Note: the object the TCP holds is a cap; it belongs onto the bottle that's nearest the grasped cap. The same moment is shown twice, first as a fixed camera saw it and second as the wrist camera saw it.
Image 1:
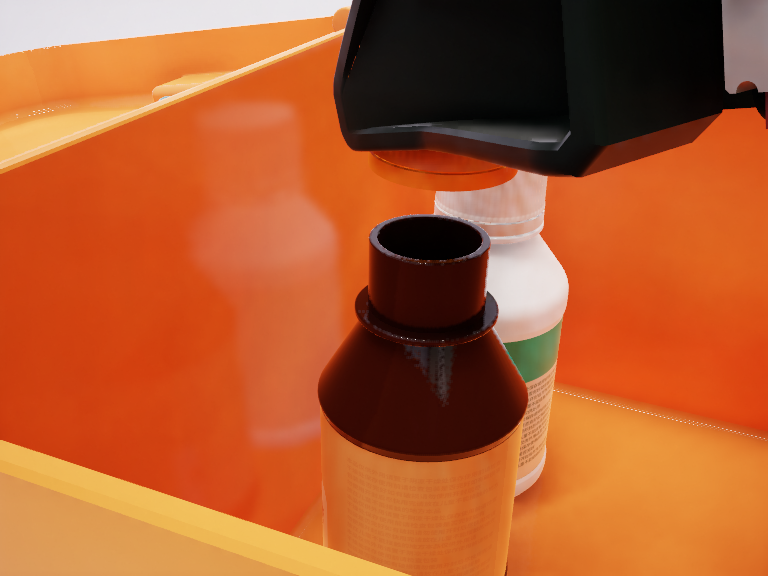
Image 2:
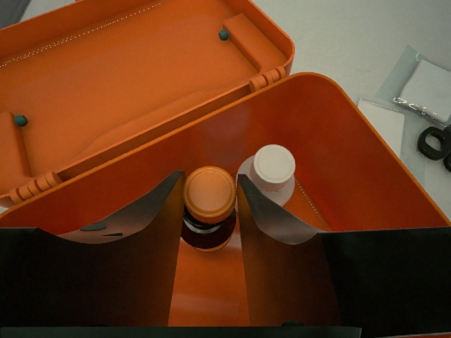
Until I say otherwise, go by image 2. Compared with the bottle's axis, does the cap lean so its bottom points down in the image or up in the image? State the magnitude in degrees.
up, 1°
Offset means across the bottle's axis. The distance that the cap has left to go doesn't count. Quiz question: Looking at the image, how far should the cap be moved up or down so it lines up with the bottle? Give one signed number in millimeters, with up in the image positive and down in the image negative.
-3.0 mm
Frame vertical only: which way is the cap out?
Toward the top
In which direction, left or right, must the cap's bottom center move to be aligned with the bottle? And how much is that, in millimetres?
left, 5.2 mm
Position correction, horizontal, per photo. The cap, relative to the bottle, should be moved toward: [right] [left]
Left
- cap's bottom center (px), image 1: (442,164)
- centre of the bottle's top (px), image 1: (429,237)
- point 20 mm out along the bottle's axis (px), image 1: (434,138)
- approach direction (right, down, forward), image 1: [-0.02, 0.89, 0.47]
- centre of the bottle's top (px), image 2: (203,207)
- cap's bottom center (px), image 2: (210,197)
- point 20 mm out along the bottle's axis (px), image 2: (200,200)
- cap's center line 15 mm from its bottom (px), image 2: (209,191)
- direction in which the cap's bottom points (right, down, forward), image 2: [-0.01, 0.32, 0.95]
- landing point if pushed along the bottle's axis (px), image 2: (211,202)
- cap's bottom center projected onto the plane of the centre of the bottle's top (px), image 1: (439,226)
